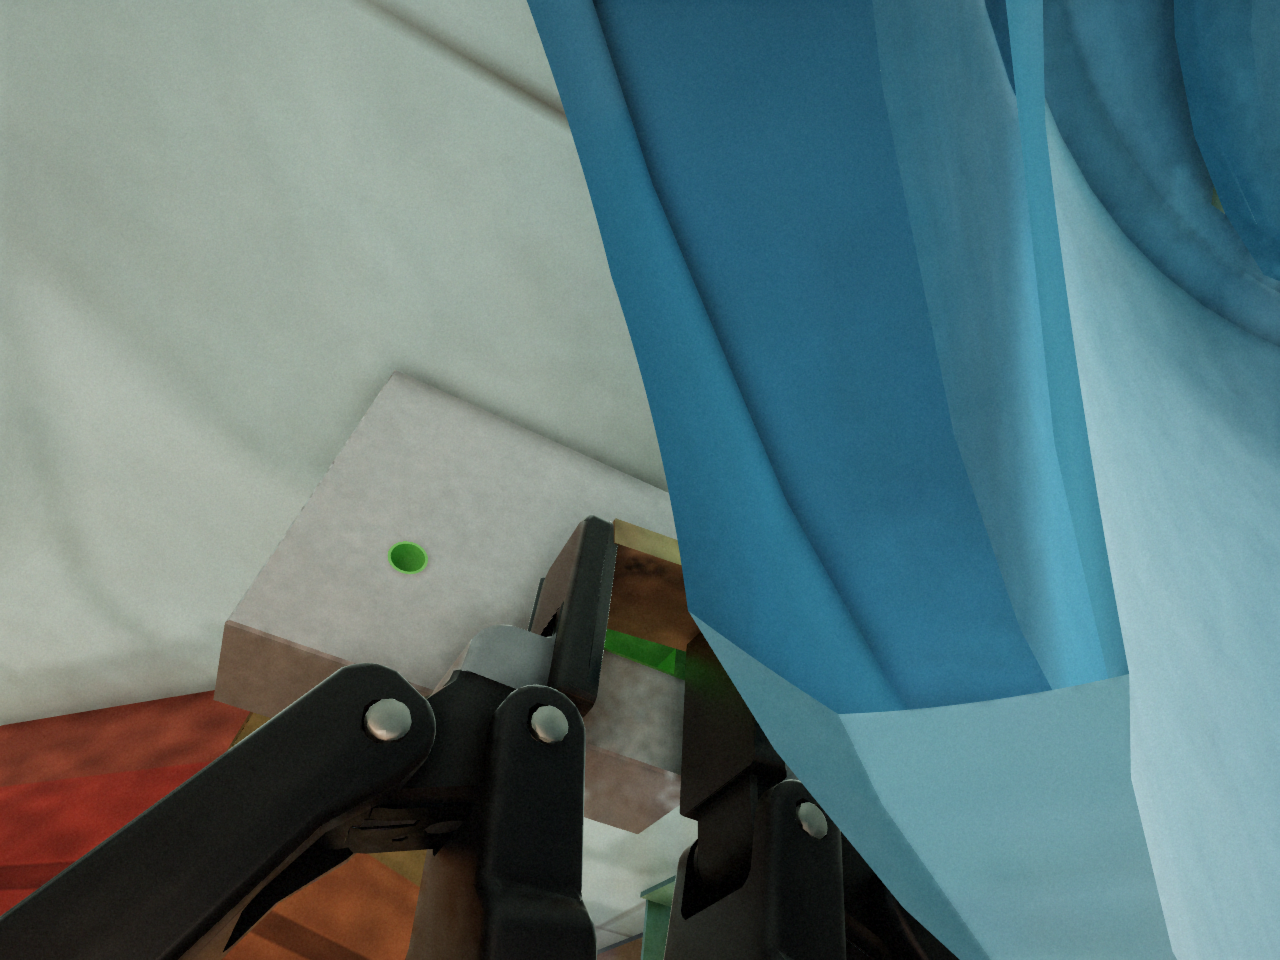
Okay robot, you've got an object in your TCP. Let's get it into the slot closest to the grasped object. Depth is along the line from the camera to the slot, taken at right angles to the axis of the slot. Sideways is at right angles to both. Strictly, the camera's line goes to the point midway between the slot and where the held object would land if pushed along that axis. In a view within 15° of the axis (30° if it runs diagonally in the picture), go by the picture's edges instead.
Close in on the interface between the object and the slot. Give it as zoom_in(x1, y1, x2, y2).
zoom_in(480, 510, 750, 780)
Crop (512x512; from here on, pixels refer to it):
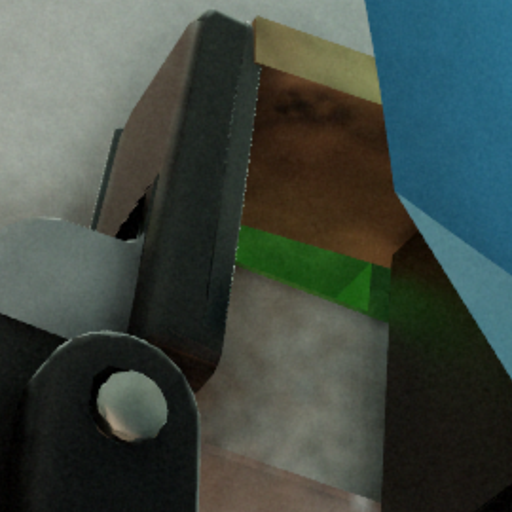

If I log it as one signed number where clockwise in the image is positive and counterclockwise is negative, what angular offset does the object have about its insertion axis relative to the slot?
-6.5°

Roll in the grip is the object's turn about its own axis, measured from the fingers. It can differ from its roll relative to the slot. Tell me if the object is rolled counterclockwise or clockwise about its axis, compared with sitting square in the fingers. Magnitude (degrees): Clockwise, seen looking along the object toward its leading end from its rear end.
6.7° counterclockwise

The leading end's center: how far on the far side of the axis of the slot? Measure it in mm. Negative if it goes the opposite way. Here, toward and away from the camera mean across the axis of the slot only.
1.7

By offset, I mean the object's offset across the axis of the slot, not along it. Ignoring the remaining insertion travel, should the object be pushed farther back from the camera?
No.

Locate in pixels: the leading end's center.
(273, 211)

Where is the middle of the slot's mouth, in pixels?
(250, 240)

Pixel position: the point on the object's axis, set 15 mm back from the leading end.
(342, 135)

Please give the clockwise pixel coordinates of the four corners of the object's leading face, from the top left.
(153, 152), (387, 224), (389, 268), (148, 197)

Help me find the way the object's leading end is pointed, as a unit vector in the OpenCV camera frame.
[-0.47, 0.62, 0.63]

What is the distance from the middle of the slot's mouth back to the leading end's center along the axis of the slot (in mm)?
3.8

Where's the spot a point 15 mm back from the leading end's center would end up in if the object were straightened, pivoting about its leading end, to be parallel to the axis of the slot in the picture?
(340, 133)

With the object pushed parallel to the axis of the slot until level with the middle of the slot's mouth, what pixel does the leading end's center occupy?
(257, 229)
